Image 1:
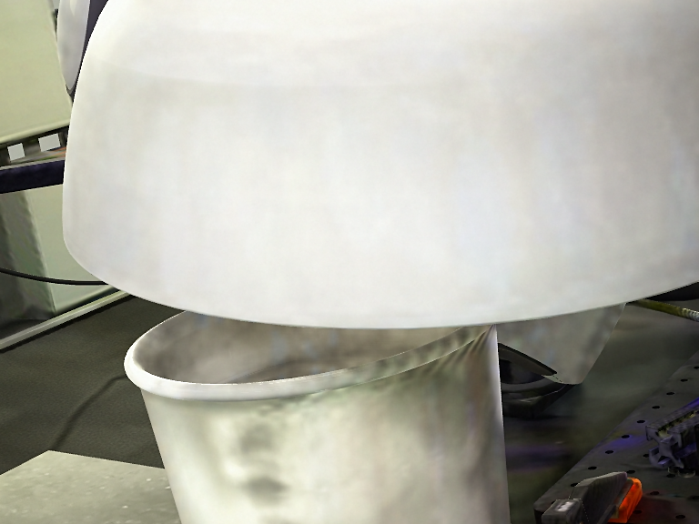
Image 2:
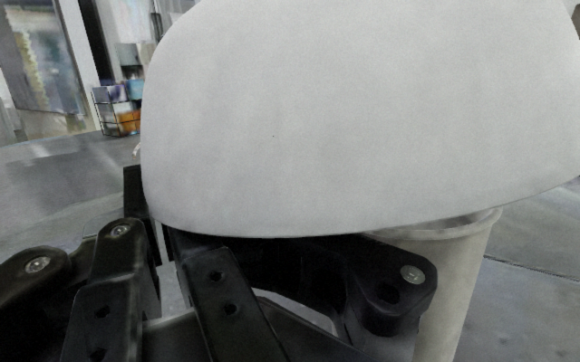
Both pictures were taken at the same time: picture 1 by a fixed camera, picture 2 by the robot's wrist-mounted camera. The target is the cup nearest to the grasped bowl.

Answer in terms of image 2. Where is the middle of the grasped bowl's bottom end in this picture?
(342, 154)

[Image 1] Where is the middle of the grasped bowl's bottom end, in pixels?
(423, 193)

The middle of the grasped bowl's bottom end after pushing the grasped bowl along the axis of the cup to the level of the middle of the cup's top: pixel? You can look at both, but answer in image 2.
(342, 200)

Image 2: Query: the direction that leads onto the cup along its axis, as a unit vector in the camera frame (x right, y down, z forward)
[0.07, 0.93, 0.35]

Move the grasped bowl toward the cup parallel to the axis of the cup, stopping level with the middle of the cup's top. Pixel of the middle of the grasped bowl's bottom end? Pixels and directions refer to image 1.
(438, 287)

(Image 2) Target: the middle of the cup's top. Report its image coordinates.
(398, 188)

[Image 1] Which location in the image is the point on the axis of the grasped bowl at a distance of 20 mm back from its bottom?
(419, 112)

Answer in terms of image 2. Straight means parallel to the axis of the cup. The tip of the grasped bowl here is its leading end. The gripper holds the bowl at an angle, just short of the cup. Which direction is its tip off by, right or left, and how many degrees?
Right, 8 degrees

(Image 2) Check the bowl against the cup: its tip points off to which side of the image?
Right

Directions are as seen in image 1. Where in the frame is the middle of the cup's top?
(312, 318)

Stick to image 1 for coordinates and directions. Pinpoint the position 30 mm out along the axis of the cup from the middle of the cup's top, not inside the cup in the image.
(289, 197)

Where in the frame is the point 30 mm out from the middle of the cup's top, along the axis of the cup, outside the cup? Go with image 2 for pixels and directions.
(402, 132)

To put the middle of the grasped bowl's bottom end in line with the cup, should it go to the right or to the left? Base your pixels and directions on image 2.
Right

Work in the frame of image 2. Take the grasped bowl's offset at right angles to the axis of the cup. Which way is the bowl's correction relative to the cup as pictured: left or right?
Right

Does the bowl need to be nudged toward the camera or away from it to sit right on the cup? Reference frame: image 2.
Away from it

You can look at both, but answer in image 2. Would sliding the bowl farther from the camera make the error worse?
No

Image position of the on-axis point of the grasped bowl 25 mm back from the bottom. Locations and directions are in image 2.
(334, 100)

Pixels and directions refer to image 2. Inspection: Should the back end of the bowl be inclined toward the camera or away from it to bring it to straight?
The back end should be inclined 4° toward the camera.
